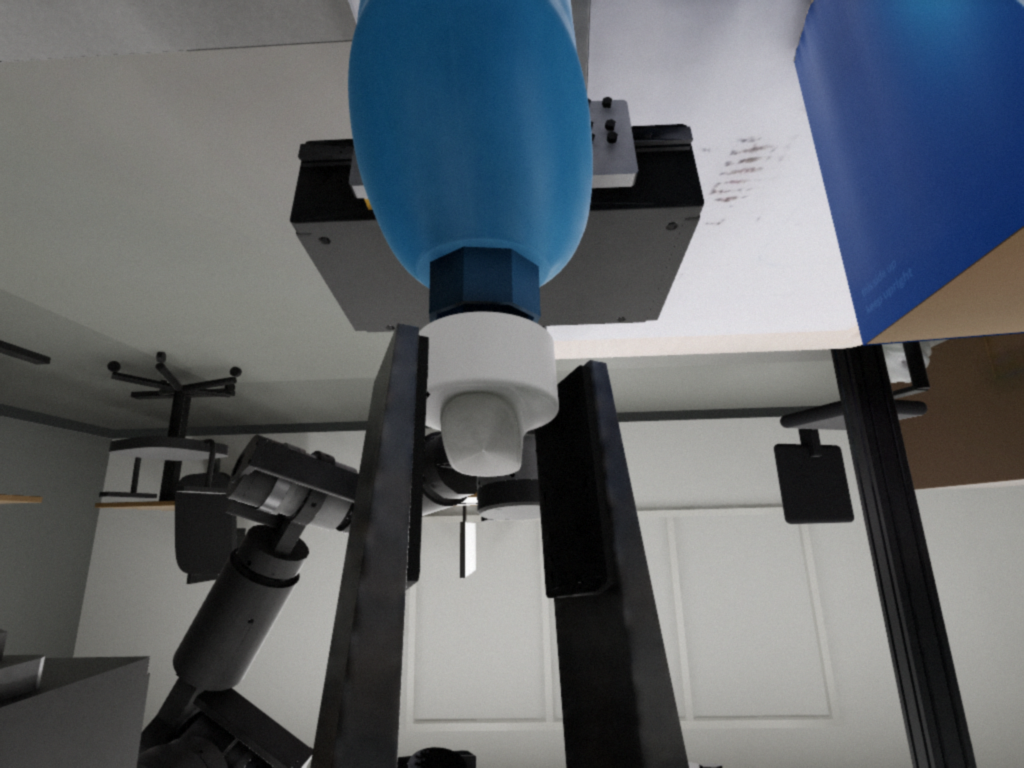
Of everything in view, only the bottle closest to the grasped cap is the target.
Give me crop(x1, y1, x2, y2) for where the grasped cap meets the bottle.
crop(370, 260, 610, 500)
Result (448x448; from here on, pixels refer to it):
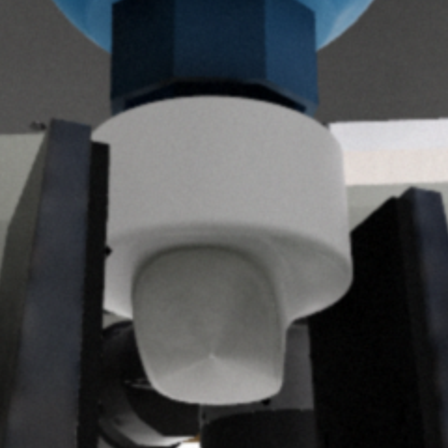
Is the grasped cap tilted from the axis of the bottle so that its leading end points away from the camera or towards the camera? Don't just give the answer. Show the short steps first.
If it were straight, the grasped cap would be seen about 71° from end-on
It's seen about 63° from end-on
Its back end leans 71 - 63 = 8° towards the camera, so its leading end points away from the camera
So: away
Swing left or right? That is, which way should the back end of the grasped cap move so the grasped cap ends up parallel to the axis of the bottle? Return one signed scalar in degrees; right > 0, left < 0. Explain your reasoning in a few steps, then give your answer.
Leading end at [214, 163]
20 mm back along its center line: [212, 320]
If it were straight, that would be at [216, 326]
The difference has a component of 3.5 px left
At about 8.68 px/mm, that's 3.5 / 8.68 = 0.4 mm
Its back end leans asin(0.4 / 20) = 1° that way, so its leading end points right
So: 1
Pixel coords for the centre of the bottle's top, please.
[212, 118]
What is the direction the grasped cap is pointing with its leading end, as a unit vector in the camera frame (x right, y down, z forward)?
[-0.01, -0.92, 0.40]
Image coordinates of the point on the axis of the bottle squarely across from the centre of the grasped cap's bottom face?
[213, 163]
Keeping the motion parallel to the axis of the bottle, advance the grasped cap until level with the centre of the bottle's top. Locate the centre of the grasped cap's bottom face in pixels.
[213, 119]
